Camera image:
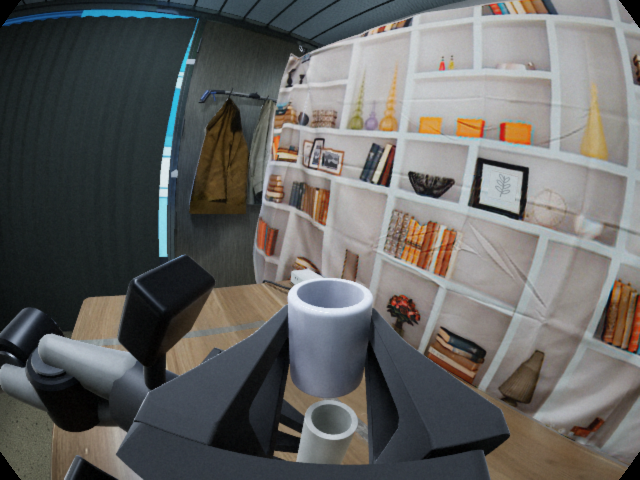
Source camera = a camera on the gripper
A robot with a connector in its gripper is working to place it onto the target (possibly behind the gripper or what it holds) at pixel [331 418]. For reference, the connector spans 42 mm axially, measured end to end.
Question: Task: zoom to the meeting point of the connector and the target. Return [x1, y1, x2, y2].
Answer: [210, 260, 430, 480]
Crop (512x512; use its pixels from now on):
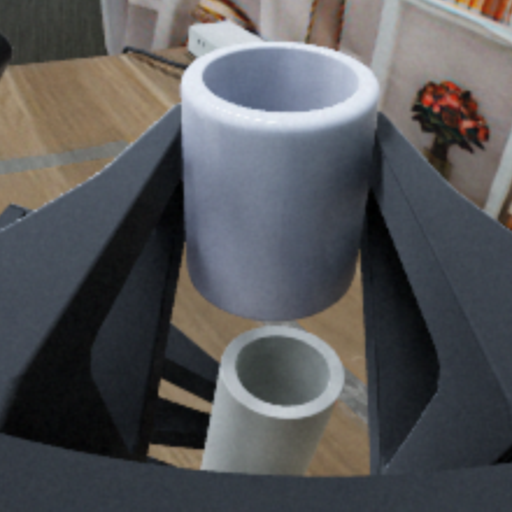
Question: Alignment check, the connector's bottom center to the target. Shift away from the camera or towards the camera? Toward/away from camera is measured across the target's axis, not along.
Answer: towards
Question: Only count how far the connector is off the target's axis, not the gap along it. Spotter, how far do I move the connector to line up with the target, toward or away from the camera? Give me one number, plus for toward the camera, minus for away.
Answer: +8 mm
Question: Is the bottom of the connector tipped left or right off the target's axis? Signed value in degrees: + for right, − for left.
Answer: 6
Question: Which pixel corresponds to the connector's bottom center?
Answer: [271, 264]
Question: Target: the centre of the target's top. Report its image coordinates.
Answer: [283, 369]
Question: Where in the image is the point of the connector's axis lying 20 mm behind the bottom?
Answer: [275, 184]
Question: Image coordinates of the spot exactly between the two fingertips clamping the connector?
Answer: [278, 132]
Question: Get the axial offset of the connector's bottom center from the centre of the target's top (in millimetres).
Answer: 22
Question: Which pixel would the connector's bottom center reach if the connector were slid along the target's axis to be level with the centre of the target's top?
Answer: [256, 334]
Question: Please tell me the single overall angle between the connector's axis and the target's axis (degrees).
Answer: 6
